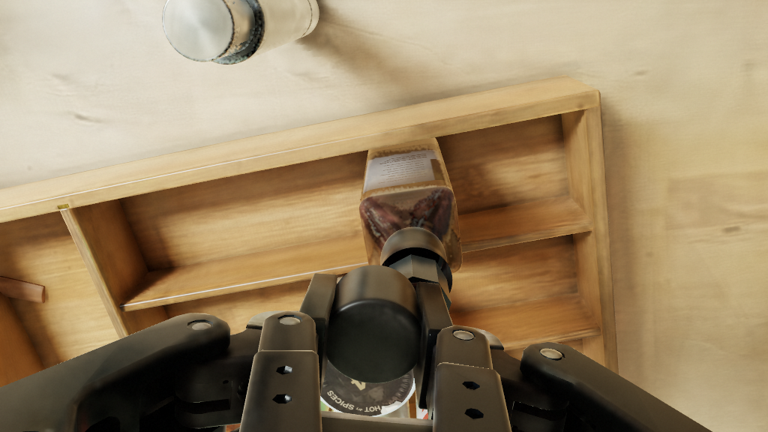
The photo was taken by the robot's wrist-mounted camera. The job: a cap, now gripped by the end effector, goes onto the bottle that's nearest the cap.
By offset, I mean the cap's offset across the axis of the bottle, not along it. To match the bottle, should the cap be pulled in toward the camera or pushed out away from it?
Pushed out
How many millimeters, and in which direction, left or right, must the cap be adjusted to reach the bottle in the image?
12.9 mm, right
